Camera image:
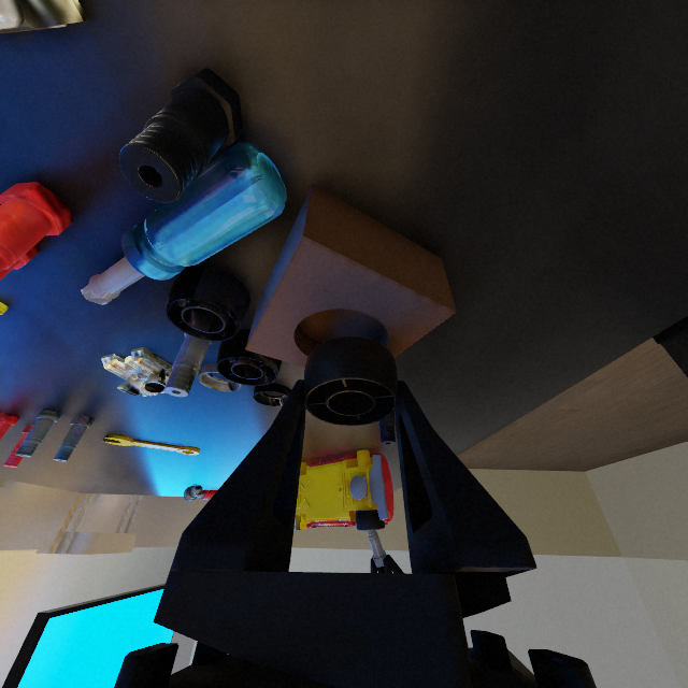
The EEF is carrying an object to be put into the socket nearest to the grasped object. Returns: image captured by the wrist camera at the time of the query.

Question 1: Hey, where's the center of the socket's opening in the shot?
(341, 341)
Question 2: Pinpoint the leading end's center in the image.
(350, 366)
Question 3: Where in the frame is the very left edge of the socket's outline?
(294, 339)
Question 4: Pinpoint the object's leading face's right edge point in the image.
(394, 366)
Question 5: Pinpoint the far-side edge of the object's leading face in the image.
(349, 390)
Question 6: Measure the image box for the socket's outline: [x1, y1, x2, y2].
[294, 308, 388, 365]
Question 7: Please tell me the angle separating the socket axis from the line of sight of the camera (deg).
54 degrees
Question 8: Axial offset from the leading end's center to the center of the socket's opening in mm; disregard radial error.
9.9 mm
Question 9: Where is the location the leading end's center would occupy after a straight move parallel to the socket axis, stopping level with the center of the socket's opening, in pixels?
(350, 350)
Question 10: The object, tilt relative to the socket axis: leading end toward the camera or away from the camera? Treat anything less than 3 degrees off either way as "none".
Away
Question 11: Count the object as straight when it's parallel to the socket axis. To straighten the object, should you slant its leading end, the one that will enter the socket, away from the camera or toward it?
toward
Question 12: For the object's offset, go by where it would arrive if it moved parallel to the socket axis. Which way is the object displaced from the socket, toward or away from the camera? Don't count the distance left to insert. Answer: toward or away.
away
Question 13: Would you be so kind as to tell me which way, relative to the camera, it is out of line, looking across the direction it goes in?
Away from the camera
